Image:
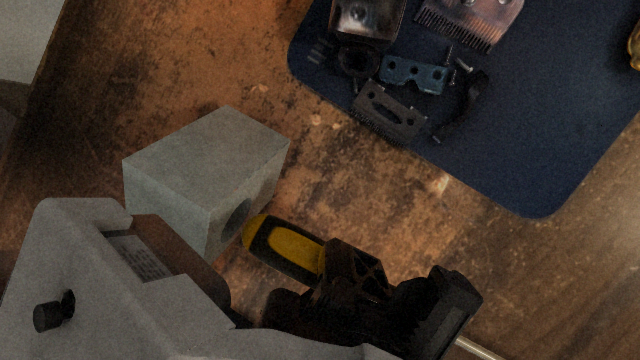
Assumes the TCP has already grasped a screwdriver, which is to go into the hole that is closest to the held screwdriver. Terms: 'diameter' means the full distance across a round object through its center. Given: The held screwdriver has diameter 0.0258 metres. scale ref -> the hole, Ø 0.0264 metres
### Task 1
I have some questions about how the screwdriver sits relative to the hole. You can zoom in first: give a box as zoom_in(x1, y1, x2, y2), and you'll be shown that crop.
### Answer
zoom_in(180, 130, 360, 310)
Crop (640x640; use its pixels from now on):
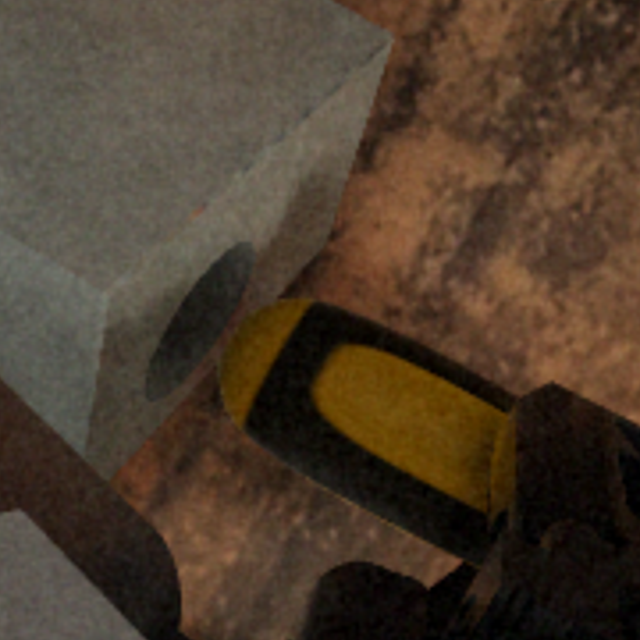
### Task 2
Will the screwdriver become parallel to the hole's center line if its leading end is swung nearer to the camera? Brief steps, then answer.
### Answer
If it were straight, the screwdriver would be seen about 76° from end-on
It's seen about 80° from end-on
Its back end leans 80 - 76 = 4° further from the camera, so its leading end points nearer to the camera
Answer: No
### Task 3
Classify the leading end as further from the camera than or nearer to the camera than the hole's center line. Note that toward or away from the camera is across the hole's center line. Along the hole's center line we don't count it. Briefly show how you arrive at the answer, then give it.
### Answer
Leading end at (229, 337), hole at (201, 320)
Gap along the axis ≈ 2.3 mm
Pushed straight in, it lands at (216, 329)
Its miss has a component of 17.4 px further from the camera
Scale that way ≈ 1.77 px/mm
Offset = 17.4 / 1.77 = 9.8 mm
Answer: Further
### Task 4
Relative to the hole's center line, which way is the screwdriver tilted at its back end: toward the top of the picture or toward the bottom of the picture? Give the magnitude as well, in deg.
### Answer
2 deg up
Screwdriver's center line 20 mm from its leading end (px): (345, 399)
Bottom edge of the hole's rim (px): (149, 401)
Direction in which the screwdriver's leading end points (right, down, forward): [-0.88, -0.47, 0.03]
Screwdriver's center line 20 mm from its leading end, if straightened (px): (341, 403)
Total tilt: 5 deg
